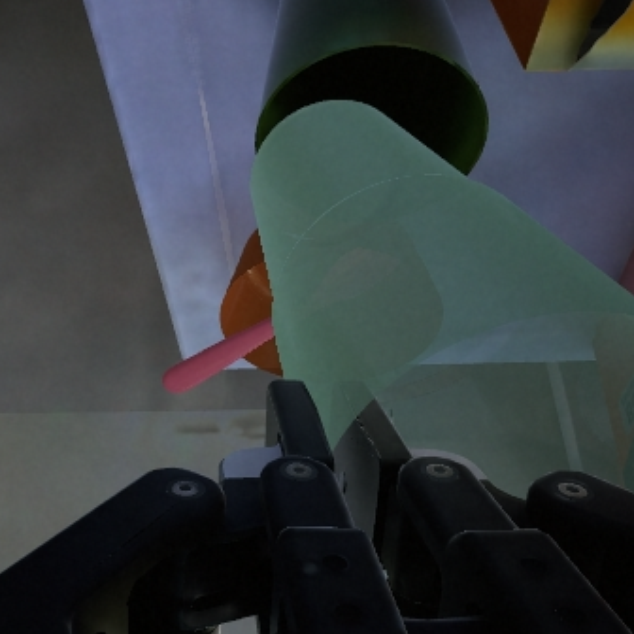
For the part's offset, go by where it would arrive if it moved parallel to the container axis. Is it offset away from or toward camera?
Away
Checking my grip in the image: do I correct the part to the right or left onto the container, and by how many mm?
Right, 15 mm
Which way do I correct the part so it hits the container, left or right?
right
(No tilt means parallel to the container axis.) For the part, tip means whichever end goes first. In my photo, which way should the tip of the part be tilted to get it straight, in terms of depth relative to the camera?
Toward the camera
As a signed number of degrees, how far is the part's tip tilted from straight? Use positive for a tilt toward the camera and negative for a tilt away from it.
-16°
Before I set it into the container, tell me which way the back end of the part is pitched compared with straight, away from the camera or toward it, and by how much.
Toward the camera by 16°
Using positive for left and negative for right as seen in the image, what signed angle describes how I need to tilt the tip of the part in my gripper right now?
-14°
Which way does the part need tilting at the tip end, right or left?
Right
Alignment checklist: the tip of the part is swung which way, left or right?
left
